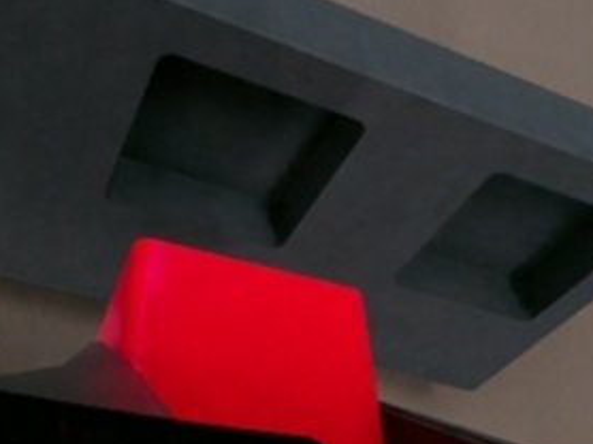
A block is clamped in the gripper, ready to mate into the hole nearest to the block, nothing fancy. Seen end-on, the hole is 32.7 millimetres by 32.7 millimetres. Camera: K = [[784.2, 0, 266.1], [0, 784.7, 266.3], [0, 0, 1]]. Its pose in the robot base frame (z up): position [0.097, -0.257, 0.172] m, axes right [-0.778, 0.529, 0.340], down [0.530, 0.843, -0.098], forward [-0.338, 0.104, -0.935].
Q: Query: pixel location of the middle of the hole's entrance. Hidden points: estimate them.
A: (228, 164)

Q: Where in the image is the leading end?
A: (216, 335)

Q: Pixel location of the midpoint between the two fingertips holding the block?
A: (206, 393)

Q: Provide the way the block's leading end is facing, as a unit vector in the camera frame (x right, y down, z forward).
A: [-0.04, -0.72, 0.69]

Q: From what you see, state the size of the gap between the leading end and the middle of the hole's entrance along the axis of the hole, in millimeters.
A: 31.3 mm

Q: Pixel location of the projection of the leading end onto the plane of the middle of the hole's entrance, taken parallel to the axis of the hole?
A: (225, 171)

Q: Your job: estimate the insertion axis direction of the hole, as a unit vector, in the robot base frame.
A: [-0.63, -0.59, -0.50]

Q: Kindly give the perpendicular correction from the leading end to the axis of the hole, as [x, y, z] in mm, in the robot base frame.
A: [-0.5, -0.8, 1.6]

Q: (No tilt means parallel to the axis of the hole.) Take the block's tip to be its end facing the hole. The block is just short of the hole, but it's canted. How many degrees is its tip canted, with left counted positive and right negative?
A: +2°

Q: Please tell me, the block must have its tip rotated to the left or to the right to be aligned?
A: To the right.

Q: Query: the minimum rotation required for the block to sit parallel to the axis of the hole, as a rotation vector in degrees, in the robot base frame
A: [-4, 4, 0]

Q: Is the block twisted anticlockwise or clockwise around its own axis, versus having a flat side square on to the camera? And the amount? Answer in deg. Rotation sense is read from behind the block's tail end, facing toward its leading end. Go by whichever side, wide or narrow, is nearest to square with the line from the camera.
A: Clockwise, 19°

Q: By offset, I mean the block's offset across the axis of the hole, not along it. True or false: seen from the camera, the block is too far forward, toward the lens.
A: False

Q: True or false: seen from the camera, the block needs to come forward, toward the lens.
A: True

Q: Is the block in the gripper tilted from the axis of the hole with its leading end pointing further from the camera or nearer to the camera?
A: Further
